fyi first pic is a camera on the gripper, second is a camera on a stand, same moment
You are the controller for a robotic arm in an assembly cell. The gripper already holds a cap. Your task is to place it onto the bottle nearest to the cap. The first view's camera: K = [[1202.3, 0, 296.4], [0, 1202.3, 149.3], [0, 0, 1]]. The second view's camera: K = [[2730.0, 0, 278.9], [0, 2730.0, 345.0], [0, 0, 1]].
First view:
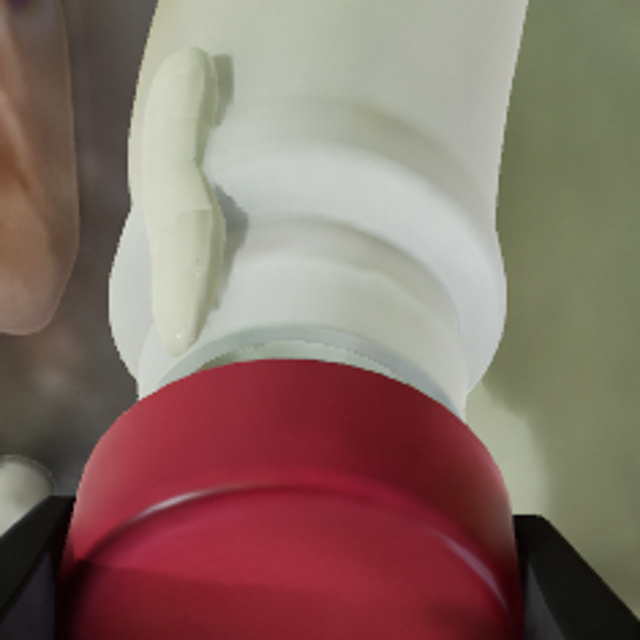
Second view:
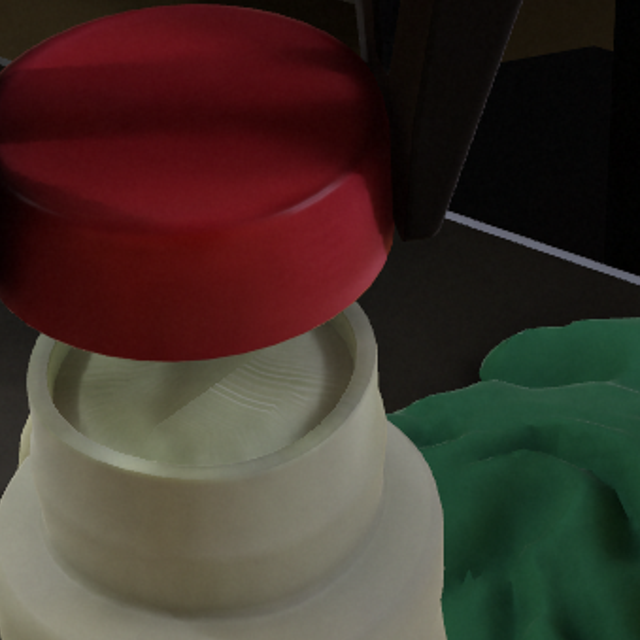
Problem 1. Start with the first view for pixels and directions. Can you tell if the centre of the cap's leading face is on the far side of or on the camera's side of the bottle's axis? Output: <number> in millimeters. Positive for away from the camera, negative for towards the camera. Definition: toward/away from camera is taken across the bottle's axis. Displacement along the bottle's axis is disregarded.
-4

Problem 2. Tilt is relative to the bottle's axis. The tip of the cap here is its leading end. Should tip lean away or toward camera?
toward

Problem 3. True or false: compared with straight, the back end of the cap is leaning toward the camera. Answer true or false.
true

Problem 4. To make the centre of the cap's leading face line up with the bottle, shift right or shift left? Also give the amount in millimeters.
0 mm
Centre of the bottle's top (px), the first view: (292, 455)
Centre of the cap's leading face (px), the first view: (293, 527)
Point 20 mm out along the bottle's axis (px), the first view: (282, 630)
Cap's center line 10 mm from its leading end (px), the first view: (288, 621)
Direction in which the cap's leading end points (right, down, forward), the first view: [0.04, -0.49, 0.87]
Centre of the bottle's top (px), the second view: (195, 355)
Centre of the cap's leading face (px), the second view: (187, 232)
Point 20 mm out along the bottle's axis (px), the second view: (181, 187)
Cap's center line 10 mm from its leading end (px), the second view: (179, 143)
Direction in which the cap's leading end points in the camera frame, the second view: [0.05, 0.78, 0.63]
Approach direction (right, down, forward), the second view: [0.04, 0.75, 0.65]
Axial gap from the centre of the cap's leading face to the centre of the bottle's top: 12 mm
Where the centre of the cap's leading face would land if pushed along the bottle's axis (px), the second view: (195, 331)
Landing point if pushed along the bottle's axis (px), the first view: (298, 429)
